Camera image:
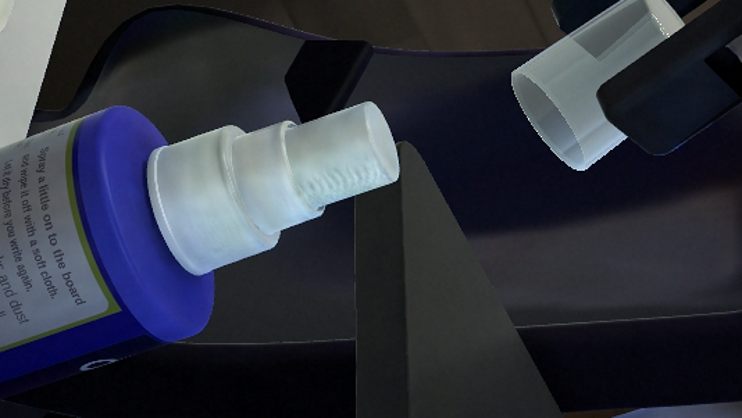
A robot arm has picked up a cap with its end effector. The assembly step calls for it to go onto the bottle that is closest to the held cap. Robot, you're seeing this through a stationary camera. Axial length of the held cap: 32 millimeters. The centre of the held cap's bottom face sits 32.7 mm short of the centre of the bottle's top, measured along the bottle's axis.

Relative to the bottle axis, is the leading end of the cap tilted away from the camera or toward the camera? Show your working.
If it were straight, the cap would be seen about 80° from end-on
It's seen about 75° from end-on
Its tail end leans 80 - 75 = 5° toward the camera, so its leading end points away from the camera
So: away
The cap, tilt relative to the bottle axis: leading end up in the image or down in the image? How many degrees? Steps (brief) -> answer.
Leading end at [548, 120]
30 mm back along its center line: [670, 33]
If it were straight, that would be at [691, 70]
The difference has a component of 41.5 px up in the image
At about 5.12 px/mm, that's 41.5 / 5.12 = 8.1 mm
Its tail end leans asin(8.1 / 30) = 16° that way, so its leading end points down in the image
So: 16 degrees down
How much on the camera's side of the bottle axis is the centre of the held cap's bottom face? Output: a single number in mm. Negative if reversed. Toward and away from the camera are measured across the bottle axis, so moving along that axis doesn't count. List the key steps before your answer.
Leading end at [548, 120], bottle at [384, 140]
Gap along the axis ≈ 32.7 mm
Pushed straight on, it lands at [398, 173]
Its miss has a component of 2.6 px away from the camera
Scale that way ≈ 1.2 px/mm
Offset = 2.6 / 1.2 = 2.2 mm
So: -2.2
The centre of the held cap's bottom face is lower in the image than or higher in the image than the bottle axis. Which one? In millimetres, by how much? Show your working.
Leading end at [548, 120], bottle at [384, 140]
Gap along the axis ≈ 32.7 mm
Pushed straight on, it lands at [398, 173]
Its miss has a component of 36.0 px down in the image
Scale that way ≈ 4.91 px/mm
Offset = 36.0 / 4.91 = 7.3 mm
So: 7.3 mm lower
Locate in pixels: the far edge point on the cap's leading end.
[562, 113]
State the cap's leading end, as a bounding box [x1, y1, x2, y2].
[510, 70, 586, 171]
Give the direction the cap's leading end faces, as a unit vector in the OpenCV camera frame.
[-0.76, 0.55, 0.35]
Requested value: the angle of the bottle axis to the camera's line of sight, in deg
76
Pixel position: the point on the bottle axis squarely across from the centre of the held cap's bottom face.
[534, 86]
